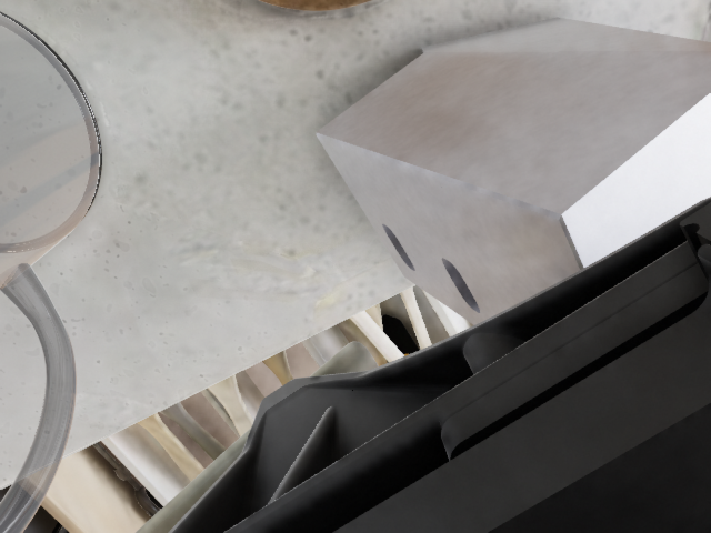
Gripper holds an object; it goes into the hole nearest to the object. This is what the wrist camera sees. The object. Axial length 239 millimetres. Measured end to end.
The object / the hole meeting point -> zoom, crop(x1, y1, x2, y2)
crop(310, 160, 550, 400)
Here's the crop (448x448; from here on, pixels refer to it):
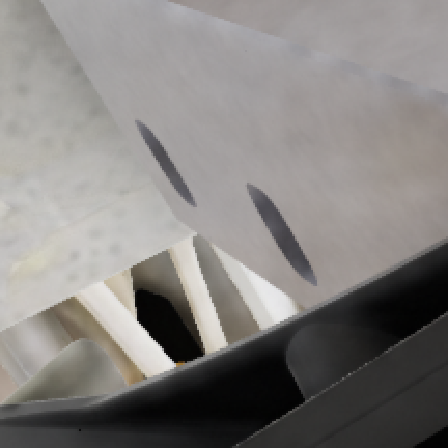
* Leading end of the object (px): (116, 372)
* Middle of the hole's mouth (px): (282, 235)
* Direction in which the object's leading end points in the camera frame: [0.75, -0.61, 0.27]
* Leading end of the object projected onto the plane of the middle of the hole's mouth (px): (292, 229)

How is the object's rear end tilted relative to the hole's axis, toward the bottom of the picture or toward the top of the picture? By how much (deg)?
2.0° down

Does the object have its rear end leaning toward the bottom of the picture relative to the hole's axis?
Yes

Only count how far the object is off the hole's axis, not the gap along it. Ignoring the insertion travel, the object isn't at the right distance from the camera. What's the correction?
Move it farther from the camera.

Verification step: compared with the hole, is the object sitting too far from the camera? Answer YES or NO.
NO

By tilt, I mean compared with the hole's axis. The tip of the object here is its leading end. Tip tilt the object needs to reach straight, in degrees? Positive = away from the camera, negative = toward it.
-7.8°

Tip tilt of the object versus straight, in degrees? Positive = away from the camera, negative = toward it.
+7.8°
